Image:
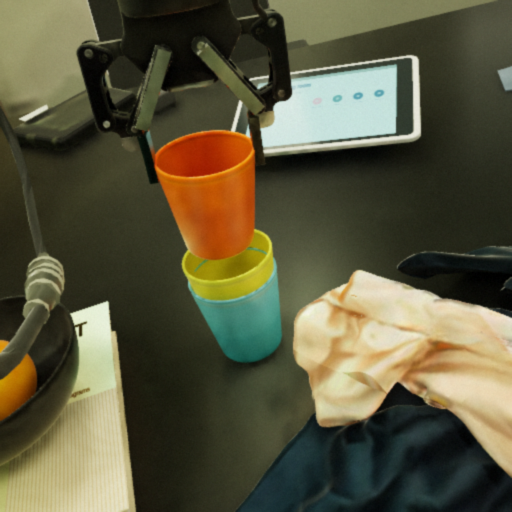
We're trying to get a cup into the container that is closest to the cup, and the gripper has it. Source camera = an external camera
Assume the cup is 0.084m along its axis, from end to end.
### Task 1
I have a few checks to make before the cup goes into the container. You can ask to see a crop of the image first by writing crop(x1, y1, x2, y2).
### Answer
crop(130, 140, 350, 360)
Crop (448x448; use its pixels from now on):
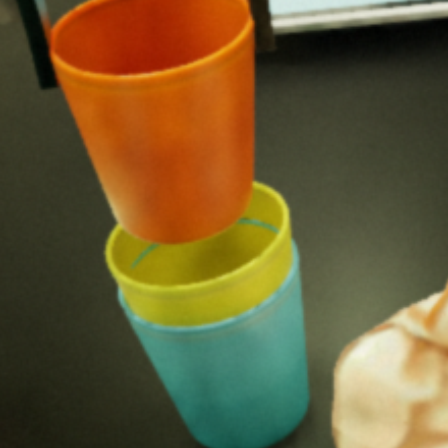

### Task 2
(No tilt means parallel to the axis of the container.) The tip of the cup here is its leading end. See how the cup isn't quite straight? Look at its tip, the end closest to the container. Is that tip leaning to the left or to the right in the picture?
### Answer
Left

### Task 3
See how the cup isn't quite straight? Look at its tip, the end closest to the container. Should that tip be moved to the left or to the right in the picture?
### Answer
Right

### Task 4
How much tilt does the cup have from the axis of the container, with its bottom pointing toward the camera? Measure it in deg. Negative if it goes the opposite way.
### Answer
-3
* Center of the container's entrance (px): (196, 230)
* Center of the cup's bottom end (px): (185, 209)
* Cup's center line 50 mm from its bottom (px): (165, 104)
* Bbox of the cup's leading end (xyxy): [122, 174, 247, 247]
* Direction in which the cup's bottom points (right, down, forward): [0.12, 0.80, 0.59]
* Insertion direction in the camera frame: [0.21, 0.80, 0.56]
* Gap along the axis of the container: 9.4 mm
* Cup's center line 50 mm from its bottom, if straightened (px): (153, 104)
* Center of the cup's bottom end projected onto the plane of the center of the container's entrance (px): (190, 227)
